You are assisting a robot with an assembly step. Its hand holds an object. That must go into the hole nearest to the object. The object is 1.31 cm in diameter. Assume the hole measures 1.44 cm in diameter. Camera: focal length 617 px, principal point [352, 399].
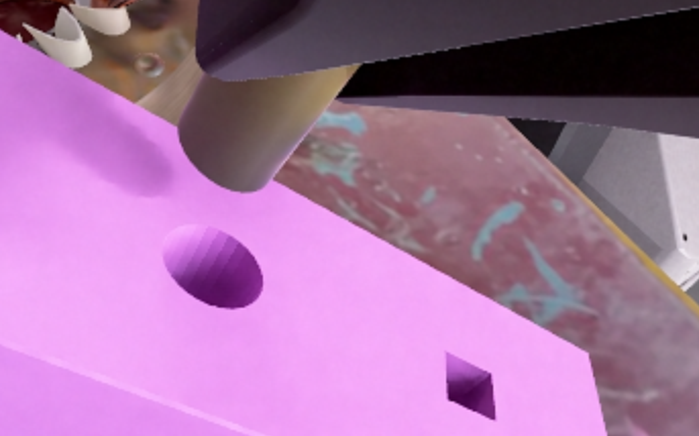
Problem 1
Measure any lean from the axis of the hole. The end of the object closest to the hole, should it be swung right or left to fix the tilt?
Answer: It should be swung right.

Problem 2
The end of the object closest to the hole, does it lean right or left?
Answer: It leans left.

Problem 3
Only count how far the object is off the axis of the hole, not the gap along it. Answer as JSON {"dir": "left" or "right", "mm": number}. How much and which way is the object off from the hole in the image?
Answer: {"dir": "left", "mm": 5.6}

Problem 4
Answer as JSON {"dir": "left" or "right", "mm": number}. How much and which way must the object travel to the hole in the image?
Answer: {"dir": "right", "mm": 5.6}

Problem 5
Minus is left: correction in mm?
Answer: 5.6 mm

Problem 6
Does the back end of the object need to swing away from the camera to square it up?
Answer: Yes

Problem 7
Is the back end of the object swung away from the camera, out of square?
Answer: No

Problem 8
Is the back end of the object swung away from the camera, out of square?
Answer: No

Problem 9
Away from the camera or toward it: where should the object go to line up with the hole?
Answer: Toward it

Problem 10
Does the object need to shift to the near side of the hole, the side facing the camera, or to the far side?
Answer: near

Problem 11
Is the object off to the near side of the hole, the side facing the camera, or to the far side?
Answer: far
